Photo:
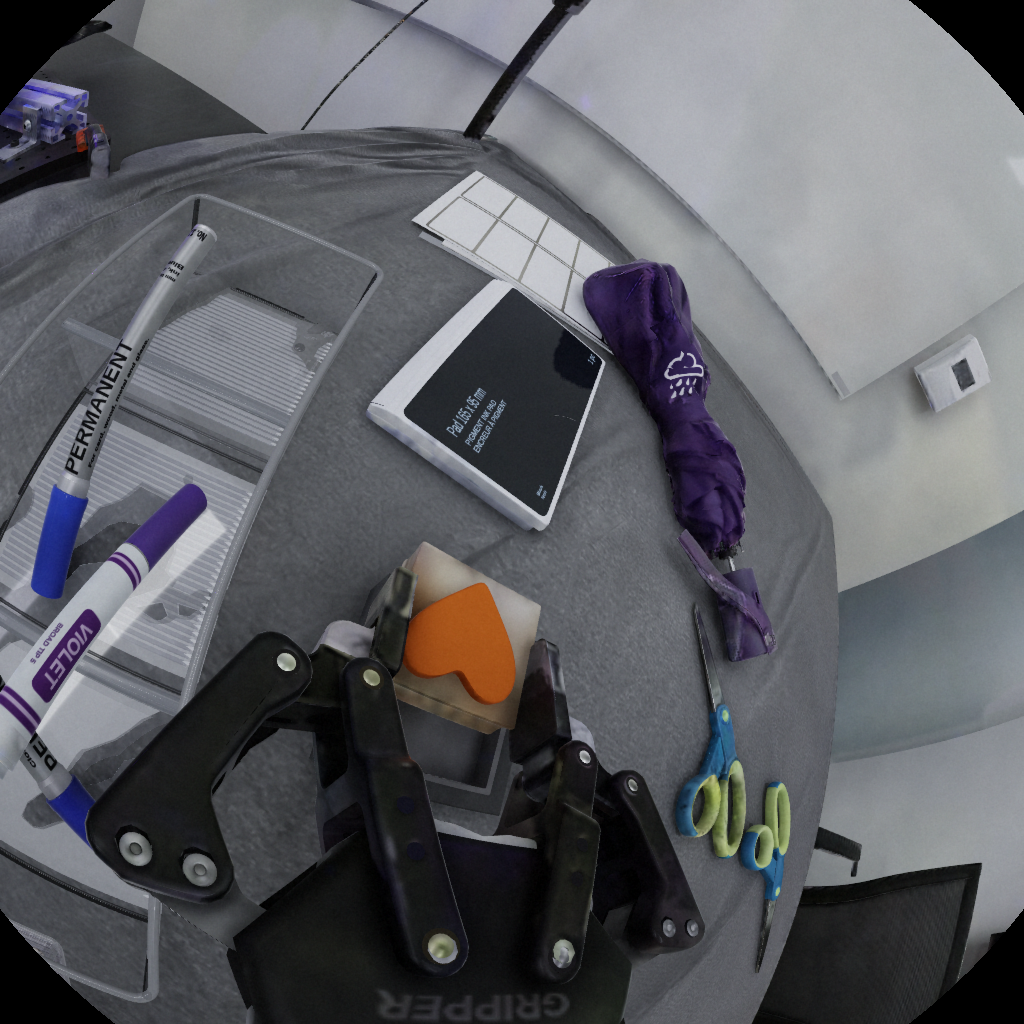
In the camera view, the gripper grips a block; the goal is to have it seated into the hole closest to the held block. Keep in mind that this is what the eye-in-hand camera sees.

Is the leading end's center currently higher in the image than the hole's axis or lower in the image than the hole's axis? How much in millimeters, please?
Higher, 26.2 mm

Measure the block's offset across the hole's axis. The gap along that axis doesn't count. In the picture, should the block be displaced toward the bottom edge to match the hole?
Yes

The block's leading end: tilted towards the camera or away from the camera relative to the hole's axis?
Towards

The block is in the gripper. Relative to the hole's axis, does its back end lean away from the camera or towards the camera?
Away

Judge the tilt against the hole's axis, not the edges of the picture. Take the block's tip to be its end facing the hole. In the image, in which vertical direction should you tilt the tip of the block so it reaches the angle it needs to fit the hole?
Up

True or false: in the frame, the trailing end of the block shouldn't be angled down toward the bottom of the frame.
False

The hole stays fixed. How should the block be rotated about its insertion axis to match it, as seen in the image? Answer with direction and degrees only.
counterclockwise 3 degrees

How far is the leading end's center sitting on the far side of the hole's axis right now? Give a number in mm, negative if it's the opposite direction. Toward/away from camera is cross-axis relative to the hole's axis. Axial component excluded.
-8.6

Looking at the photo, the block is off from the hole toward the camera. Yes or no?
Yes
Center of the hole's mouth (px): (446, 717)
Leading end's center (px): (443, 648)
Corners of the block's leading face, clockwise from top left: (403, 561), (513, 620), (487, 735), (355, 680)
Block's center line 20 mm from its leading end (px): (471, 633)
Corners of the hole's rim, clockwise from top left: (406, 637), (512, 680), (485, 789), (367, 755)
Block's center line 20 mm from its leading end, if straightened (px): (469, 640)
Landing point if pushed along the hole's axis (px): (417, 656)
